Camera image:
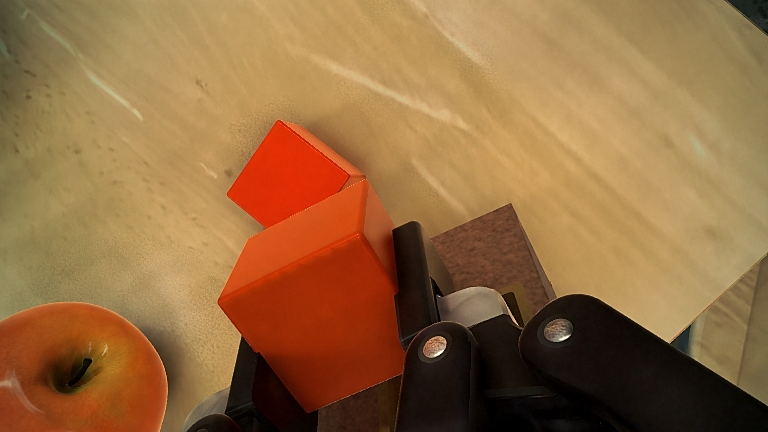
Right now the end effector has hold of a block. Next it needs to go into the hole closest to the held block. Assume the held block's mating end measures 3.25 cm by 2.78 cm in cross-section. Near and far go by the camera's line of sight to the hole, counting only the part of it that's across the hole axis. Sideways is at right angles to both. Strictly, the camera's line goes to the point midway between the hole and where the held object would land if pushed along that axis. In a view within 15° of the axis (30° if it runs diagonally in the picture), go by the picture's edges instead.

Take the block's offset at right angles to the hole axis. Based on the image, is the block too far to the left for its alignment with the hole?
Yes
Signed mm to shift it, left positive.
-13.9 mm
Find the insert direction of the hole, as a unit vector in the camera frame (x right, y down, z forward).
[0.47, 0.73, 0.50]
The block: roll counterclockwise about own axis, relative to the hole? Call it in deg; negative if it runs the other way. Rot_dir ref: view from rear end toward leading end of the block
+1
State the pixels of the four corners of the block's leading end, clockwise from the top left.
(318, 339), (433, 287), (440, 359), (303, 417)
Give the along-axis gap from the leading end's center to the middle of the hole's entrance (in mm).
17.9 mm
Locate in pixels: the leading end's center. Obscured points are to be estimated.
(372, 348)
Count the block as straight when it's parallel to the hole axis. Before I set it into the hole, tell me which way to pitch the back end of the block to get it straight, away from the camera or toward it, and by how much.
Toward the camera by 9°
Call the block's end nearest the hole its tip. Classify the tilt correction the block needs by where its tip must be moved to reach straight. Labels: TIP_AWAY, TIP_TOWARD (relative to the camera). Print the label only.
TIP_AWAY
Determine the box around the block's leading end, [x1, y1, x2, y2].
[303, 287, 440, 417]
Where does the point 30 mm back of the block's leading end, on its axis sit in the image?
(303, 245)
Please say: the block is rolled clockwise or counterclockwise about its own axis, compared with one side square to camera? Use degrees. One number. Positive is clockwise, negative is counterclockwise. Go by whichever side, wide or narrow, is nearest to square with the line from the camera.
+22
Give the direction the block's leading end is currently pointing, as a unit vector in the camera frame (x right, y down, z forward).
[0.48, 0.80, 0.36]
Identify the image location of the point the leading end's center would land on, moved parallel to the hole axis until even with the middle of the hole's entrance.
(407, 394)
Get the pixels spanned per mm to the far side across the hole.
3.0
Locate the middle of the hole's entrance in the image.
(455, 362)
